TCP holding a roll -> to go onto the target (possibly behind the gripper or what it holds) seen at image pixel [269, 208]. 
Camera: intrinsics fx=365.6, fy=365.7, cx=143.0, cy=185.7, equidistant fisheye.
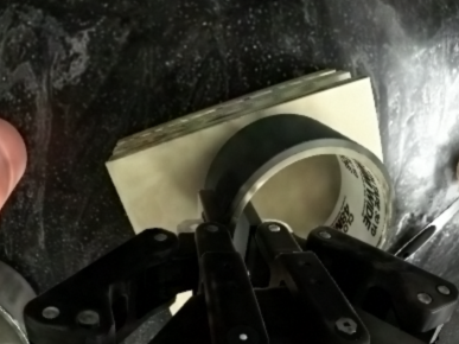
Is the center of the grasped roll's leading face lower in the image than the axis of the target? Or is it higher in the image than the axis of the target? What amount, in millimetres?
higher, 12 mm
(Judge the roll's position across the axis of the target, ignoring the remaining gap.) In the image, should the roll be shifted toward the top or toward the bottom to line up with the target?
Toward the bottom
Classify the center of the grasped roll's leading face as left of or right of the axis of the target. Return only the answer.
right
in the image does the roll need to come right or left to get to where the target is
left
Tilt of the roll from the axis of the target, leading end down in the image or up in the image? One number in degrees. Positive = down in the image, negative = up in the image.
-2
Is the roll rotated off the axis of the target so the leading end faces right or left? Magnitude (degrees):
left, 1°
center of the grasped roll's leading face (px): [281, 191]
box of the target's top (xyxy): [104, 75, 389, 317]
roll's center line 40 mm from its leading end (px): [307, 225]
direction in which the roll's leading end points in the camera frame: [0.03, -0.38, 0.93]
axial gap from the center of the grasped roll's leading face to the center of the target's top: 3 mm
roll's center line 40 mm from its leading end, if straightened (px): [306, 223]
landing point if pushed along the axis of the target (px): [279, 188]
